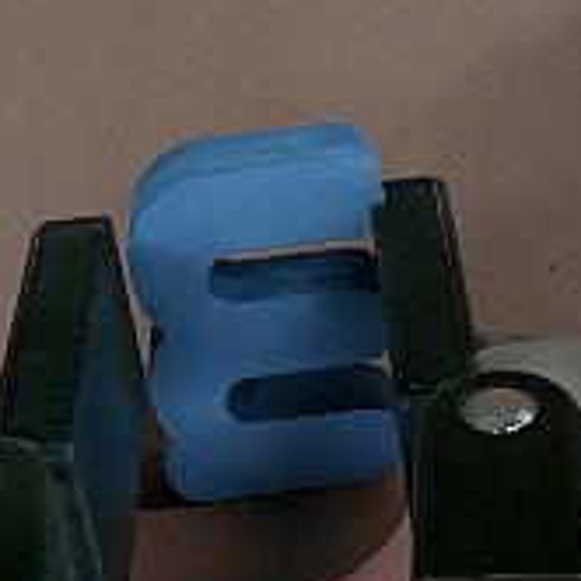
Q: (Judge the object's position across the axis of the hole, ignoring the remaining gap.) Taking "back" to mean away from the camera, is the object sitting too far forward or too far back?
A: too far forward
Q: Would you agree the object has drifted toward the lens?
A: Yes
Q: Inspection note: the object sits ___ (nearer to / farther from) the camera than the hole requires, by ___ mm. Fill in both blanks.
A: Nearer to, 2 mm
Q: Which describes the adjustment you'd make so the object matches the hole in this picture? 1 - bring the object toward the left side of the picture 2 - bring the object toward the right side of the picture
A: 1
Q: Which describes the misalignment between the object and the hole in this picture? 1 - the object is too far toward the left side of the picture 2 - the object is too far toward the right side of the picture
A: 2
